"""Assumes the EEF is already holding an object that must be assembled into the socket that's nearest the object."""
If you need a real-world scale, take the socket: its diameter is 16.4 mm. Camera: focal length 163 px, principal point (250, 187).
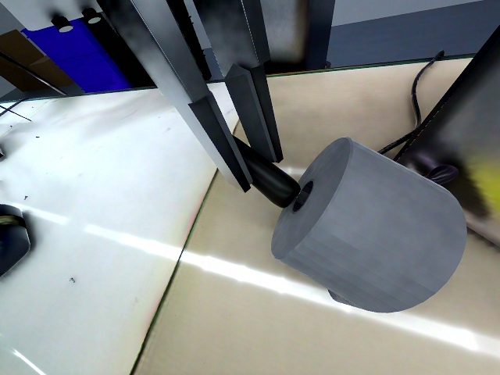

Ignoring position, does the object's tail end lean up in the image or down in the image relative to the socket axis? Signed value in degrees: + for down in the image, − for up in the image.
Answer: -10
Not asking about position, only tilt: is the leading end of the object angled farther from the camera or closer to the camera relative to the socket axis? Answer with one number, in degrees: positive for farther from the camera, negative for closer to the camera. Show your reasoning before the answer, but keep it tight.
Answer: If it were straight, the object would be seen about 78° from end-on
It's seen about 97° from end-on
Its tail end leans 97 - 78 = 19° farther from the camera, so its leading end points closer to the camera
Final answer: -19
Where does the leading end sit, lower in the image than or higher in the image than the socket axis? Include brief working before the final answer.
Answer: Leading end at (293, 199), socket at (302, 196)
Gap along the axis ≈ 2.7 mm
Pushed straight in, it lands at (298, 202)
Its miss has a component of 7.3 px down in the image
Scale that way ≈ 2.14 px/mm
Offset = 7.3 / 2.14 = 3.4 mm
Final answer: Lower
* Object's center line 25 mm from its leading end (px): (256, 169)
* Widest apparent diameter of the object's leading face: 28 px
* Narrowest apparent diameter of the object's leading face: 3 px
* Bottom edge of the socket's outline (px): (293, 211)
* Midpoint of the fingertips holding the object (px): (255, 169)
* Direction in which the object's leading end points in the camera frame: [0.70, 0.62, -0.36]
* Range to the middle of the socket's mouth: 8.0 cm
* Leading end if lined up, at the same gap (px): (297, 193)
